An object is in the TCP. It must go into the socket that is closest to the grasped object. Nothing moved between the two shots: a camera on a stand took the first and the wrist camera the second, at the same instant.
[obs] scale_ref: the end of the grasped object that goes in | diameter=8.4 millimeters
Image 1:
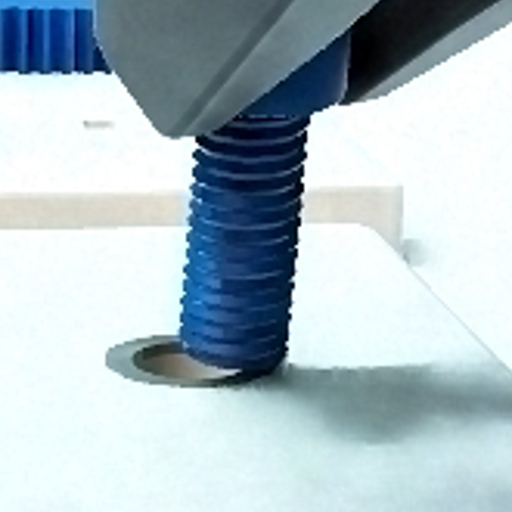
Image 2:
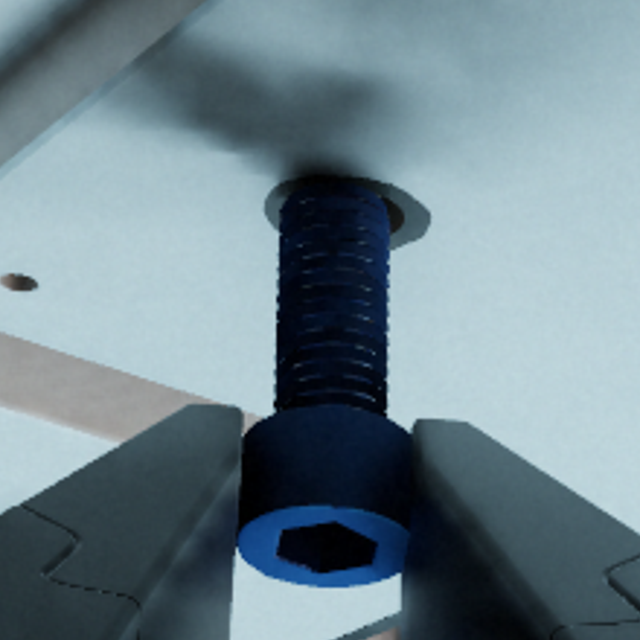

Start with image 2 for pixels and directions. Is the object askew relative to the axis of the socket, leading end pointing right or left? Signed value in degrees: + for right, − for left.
-3.0

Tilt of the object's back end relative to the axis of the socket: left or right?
right

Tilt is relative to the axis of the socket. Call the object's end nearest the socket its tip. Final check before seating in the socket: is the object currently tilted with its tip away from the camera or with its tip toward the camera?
It is tilted with its tip 6.8° away from the camera.

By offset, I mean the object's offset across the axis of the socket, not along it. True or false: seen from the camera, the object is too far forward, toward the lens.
True

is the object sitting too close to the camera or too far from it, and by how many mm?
too close to the camera, 4 mm
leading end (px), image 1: (232, 347)
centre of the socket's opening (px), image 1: (190, 360)
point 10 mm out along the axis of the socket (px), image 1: (193, 231)
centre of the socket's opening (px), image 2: (346, 214)
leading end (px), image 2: (335, 212)
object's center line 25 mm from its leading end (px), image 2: (326, 510)
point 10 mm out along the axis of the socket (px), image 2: (335, 334)
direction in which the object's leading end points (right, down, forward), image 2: [0.06, -0.84, 0.53]
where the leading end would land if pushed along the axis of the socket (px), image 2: (337, 190)
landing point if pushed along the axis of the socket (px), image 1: (231, 371)
